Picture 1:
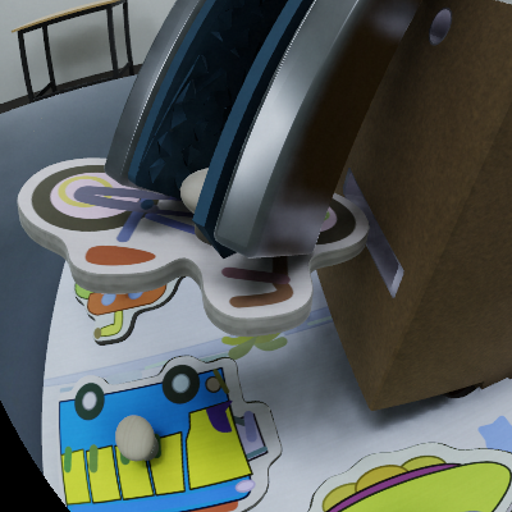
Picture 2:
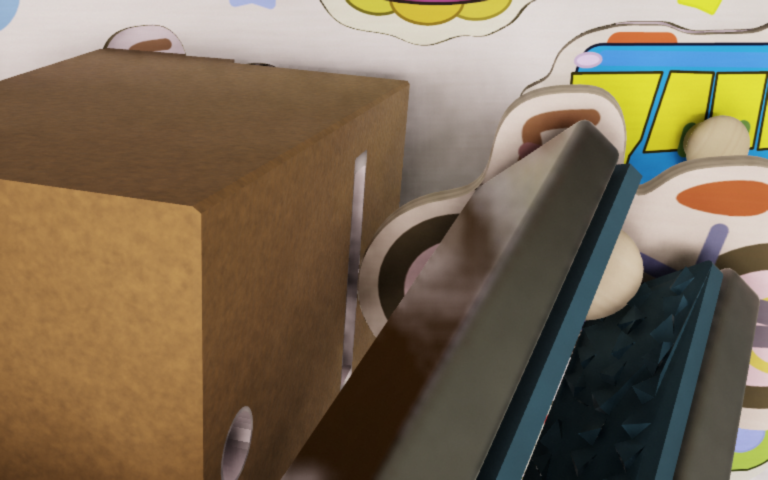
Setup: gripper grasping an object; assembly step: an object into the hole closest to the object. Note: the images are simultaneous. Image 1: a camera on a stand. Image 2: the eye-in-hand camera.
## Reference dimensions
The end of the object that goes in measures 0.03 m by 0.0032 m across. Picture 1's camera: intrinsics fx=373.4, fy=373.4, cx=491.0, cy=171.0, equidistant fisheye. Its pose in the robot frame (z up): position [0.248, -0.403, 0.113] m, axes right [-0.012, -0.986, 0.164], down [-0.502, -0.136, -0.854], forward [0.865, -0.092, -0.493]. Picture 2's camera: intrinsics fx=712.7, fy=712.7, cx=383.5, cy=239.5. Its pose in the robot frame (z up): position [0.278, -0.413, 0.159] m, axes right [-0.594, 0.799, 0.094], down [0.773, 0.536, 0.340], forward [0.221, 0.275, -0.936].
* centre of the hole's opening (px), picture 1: [366, 224]
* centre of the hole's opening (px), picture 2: [353, 278]
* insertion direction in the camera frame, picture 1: [0.74, 0.11, 0.66]

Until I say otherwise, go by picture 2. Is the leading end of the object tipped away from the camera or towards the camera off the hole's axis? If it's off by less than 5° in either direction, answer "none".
none

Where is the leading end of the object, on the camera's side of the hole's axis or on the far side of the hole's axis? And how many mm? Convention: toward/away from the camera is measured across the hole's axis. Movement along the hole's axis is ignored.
camera's side, 1.8 mm

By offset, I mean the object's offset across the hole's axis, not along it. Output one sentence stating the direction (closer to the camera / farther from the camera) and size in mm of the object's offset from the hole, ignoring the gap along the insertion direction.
The object is 1.8 mm closer to the camera.
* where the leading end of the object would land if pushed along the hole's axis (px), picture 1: [369, 221]

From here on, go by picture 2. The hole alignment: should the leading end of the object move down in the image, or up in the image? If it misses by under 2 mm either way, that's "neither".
neither

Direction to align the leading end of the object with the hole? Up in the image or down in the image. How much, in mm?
down, 0.3 mm
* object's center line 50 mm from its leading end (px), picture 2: [718, 337]
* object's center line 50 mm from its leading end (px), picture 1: [122, 198]
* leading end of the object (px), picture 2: [359, 276]
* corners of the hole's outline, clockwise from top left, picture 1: [350, 171], [399, 265], [389, 290], [344, 194]

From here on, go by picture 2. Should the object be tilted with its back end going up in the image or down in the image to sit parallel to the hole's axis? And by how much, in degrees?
up, 1°
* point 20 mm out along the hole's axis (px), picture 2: [487, 298]
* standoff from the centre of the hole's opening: 1.3 mm
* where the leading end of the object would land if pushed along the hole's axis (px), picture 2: [351, 275]
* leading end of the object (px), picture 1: [364, 220]

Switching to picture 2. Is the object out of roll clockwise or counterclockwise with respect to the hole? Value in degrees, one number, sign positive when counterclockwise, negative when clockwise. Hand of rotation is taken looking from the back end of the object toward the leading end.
9
